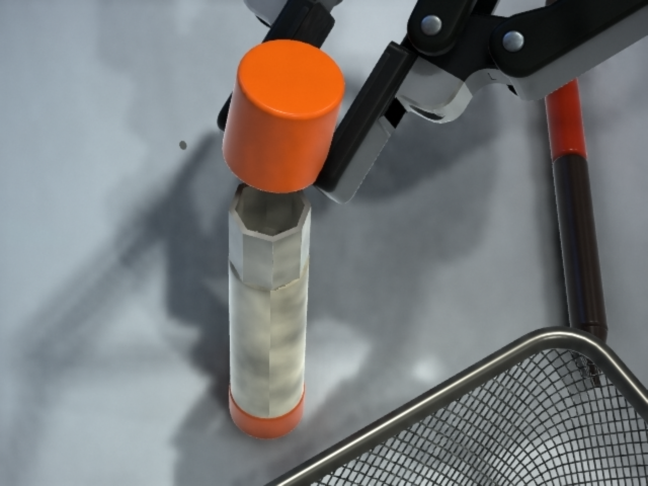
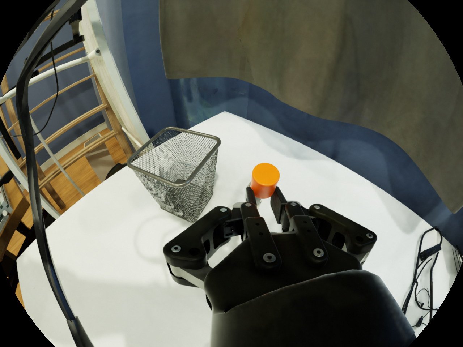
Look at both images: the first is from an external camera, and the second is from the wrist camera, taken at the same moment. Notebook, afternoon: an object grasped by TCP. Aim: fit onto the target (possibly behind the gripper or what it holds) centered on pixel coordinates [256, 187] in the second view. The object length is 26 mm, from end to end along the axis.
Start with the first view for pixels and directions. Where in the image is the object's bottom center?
(273, 155)
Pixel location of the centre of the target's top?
(269, 206)
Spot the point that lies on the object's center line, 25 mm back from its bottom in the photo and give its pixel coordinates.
(290, 81)
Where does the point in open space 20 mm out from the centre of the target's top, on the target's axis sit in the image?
(270, 157)
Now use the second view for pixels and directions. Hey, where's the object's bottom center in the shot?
(262, 188)
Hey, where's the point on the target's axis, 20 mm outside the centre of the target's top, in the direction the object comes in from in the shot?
(259, 174)
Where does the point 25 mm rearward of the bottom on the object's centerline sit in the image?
(266, 174)
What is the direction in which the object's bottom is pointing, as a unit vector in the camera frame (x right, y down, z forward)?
[0.02, 0.55, 0.83]
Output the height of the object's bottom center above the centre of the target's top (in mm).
8 mm
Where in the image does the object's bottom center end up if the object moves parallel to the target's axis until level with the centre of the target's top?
(261, 193)
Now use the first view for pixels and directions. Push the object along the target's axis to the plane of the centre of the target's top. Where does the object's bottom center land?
(273, 175)
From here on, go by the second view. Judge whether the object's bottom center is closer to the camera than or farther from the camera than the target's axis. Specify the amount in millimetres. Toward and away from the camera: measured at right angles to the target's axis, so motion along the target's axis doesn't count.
Closer, 6 mm
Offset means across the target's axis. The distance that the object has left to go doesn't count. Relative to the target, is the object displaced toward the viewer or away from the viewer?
Toward the viewer
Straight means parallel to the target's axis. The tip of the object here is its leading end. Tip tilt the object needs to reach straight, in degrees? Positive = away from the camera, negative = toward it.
-11°
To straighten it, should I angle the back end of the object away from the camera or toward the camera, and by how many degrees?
Away from the camera, 11 degrees
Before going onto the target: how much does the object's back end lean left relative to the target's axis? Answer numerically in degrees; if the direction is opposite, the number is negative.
0
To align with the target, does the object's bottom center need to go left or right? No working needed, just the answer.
Left
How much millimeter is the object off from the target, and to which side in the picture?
6 mm to the right
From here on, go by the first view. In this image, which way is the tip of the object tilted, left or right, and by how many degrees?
Left, 8 degrees
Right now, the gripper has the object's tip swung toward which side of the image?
Left
